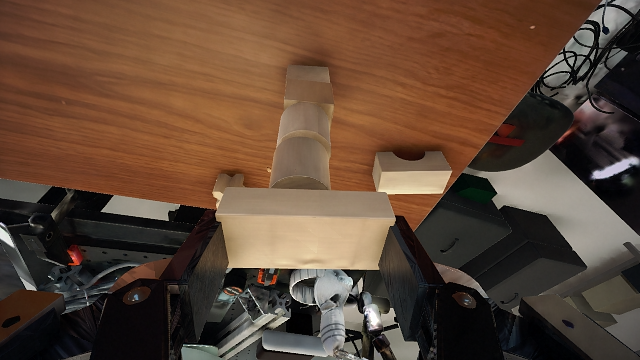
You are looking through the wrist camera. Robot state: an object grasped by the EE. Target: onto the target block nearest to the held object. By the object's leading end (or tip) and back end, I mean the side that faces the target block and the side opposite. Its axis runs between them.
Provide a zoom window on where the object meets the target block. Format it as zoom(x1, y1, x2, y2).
zoom(150, 60, 410, 320)
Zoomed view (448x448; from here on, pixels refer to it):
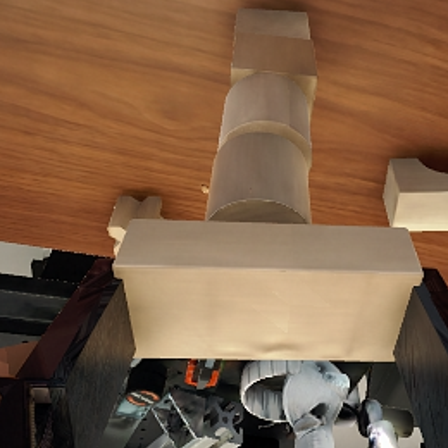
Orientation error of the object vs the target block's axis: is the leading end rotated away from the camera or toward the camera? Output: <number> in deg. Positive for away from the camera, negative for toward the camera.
6
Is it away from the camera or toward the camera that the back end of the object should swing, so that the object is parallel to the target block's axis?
Away
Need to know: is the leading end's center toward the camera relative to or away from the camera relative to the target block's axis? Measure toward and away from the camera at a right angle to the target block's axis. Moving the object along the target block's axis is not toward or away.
Toward
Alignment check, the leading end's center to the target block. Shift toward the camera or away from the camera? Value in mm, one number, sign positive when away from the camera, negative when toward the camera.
4.4
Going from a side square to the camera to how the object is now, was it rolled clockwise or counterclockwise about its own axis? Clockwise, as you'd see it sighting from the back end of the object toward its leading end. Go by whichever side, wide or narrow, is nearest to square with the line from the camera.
Clockwise
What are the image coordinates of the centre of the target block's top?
[258, 240]
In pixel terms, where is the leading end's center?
[269, 269]
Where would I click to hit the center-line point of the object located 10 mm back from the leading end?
[269, 301]
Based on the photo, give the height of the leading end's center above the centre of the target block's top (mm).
13.2 mm
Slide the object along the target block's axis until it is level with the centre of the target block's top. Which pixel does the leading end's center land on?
[269, 228]
